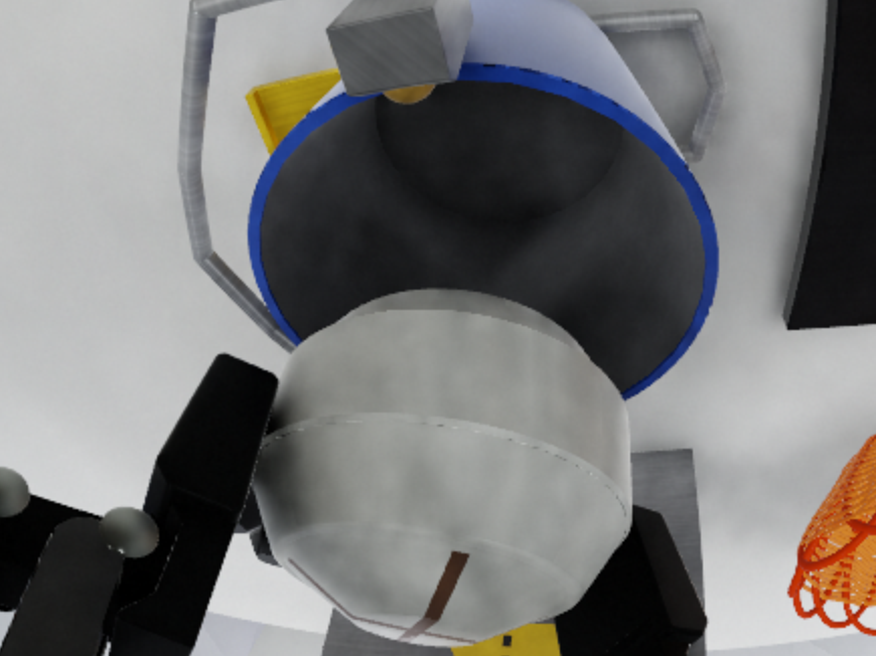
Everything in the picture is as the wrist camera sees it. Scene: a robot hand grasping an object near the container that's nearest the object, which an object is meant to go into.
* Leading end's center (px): (457,382)
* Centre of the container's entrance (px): (476,293)
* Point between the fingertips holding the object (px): (435,516)
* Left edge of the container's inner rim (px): (260,263)
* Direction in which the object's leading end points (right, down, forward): [0.17, -0.72, 0.67]
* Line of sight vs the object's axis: 54°
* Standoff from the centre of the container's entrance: 9.6 mm
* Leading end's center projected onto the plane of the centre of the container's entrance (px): (465,330)
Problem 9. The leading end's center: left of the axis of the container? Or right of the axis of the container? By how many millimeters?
Left, 0.9 mm
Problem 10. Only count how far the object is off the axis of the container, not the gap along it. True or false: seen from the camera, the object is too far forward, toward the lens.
False
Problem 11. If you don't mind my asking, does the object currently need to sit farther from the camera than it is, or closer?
closer
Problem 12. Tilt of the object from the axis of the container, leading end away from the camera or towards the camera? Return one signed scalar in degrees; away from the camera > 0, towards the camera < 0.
-1
